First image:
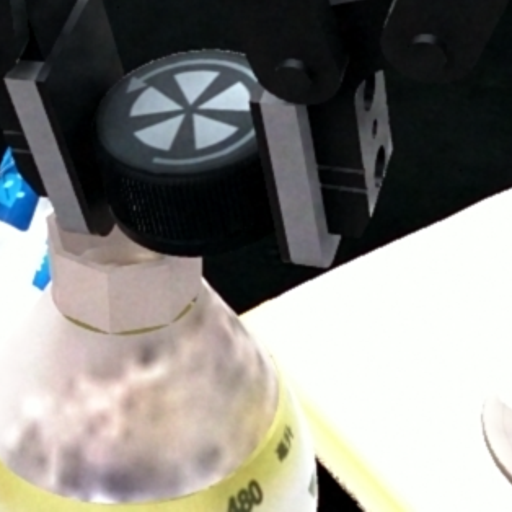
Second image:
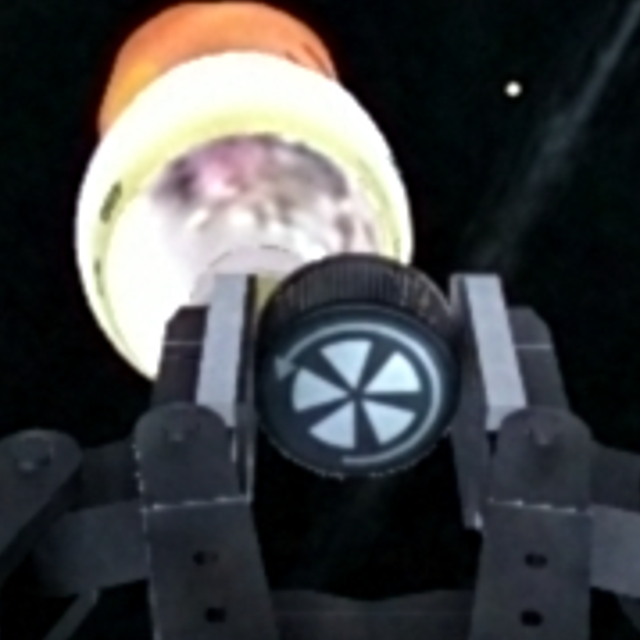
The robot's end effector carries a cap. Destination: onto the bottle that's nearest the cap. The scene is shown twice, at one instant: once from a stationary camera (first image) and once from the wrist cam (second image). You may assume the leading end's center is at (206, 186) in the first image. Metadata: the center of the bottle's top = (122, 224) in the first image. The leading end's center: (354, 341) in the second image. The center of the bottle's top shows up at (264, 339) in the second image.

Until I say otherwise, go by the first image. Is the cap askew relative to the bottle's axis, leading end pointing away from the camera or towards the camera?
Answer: Away

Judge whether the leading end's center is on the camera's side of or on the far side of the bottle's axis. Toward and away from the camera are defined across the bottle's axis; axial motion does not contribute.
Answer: Camera's side

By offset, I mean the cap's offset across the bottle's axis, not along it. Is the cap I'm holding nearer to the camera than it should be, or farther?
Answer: It's nearer than it should be.

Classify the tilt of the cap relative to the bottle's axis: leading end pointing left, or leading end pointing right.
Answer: Right

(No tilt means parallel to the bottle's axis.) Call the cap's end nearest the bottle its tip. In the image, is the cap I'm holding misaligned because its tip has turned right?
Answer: Yes

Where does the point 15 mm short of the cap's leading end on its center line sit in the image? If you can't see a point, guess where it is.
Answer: (191, 115)

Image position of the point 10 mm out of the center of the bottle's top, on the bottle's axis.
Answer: (120, 174)

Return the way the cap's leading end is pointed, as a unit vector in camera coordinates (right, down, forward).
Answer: [0.20, 0.75, 0.63]

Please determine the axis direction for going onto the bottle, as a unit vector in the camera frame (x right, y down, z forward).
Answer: [0.04, 0.84, 0.55]

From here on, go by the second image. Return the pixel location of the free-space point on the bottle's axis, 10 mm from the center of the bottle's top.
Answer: (268, 361)

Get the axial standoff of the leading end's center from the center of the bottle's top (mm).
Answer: 9 mm

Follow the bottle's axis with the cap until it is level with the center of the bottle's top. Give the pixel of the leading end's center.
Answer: (347, 322)

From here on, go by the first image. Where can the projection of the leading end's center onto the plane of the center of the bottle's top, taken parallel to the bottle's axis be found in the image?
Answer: (207, 231)

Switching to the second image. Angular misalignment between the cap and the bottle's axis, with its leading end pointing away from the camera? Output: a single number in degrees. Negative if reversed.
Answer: -8

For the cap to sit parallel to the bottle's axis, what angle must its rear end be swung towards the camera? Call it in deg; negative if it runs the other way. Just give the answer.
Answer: +8
